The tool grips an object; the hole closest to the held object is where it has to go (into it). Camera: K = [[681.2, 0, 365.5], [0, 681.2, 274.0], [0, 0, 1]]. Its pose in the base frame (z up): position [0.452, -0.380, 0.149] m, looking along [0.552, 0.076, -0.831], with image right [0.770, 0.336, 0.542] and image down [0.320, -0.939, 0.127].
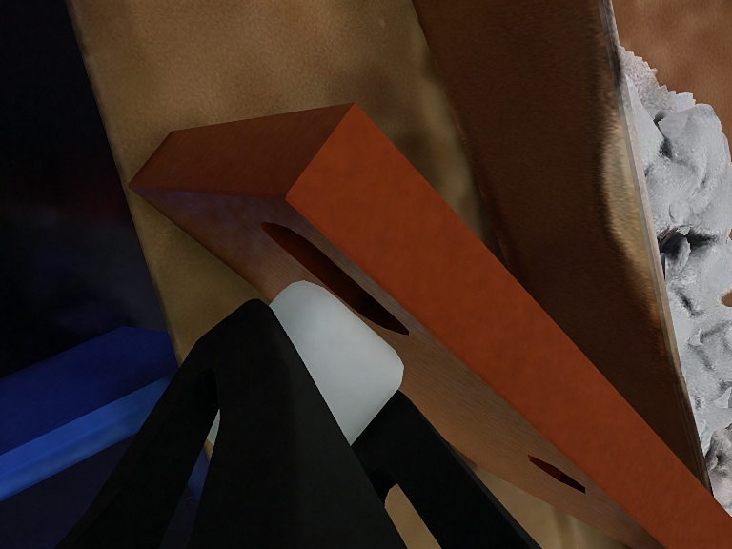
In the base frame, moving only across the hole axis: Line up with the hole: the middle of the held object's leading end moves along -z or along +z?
-z

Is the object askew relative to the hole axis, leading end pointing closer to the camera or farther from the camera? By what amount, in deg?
9 degrees closer

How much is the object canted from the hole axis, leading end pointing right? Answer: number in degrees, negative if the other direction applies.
6

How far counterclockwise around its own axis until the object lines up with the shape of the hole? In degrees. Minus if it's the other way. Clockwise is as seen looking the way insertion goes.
16

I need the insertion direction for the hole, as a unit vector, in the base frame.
[0.30, 0.96, 0.00]

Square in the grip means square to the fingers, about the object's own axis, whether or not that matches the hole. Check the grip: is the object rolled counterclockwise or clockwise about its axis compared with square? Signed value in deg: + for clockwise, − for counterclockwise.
17

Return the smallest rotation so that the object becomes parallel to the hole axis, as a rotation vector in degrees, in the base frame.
[-11, 3, 0]

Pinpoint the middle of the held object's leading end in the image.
(360, 320)

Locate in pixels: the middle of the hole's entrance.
(336, 280)

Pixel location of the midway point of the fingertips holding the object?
(305, 368)

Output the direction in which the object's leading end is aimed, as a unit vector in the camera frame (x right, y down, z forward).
[0.65, -0.76, 0.08]

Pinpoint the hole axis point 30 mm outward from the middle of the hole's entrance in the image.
(234, 428)

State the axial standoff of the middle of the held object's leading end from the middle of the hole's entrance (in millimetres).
3.3

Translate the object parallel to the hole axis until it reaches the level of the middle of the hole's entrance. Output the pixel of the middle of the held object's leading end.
(371, 304)

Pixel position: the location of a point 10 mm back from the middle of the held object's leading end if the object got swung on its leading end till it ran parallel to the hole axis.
(328, 368)
